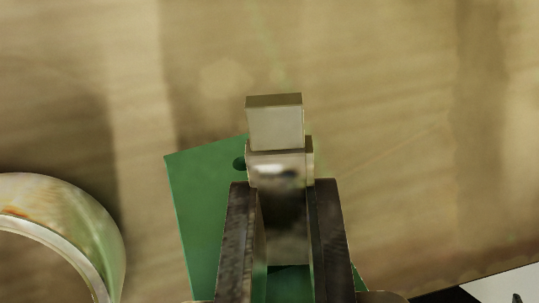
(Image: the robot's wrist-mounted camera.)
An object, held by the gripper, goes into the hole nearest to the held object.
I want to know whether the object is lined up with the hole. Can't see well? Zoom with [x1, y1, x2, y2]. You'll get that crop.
[180, 73, 410, 303]
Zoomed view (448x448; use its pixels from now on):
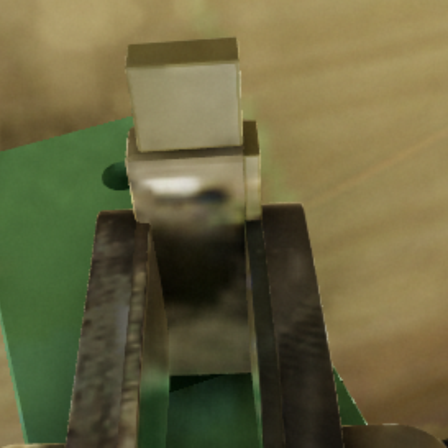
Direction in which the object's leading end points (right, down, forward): [0.09, 0.75, 0.66]
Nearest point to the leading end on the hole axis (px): [201, 356]
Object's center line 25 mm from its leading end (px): [202, 247]

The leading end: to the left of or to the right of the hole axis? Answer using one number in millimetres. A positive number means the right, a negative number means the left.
2

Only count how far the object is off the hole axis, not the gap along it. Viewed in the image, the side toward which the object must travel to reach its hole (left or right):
Left

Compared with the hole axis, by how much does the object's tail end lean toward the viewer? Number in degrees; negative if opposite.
1
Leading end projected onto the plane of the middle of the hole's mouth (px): [213, 359]
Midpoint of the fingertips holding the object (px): [203, 245]

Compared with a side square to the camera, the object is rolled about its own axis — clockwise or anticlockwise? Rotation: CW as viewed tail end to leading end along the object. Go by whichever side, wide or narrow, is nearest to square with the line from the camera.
Clockwise
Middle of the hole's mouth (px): [201, 357]

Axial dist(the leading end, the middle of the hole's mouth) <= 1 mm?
Yes

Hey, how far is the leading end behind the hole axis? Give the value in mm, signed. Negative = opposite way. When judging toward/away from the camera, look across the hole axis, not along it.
-1
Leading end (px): [213, 358]
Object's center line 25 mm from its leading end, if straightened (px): [202, 246]
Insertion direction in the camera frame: [0.09, 0.75, 0.65]

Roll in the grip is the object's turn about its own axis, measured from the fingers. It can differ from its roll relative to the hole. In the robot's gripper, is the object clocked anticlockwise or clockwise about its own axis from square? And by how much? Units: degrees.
Clockwise, 1°

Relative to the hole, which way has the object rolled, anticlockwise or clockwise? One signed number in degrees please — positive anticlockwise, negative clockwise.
-19

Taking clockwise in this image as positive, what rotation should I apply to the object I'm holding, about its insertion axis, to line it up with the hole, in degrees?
-19°
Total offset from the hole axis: 2 mm
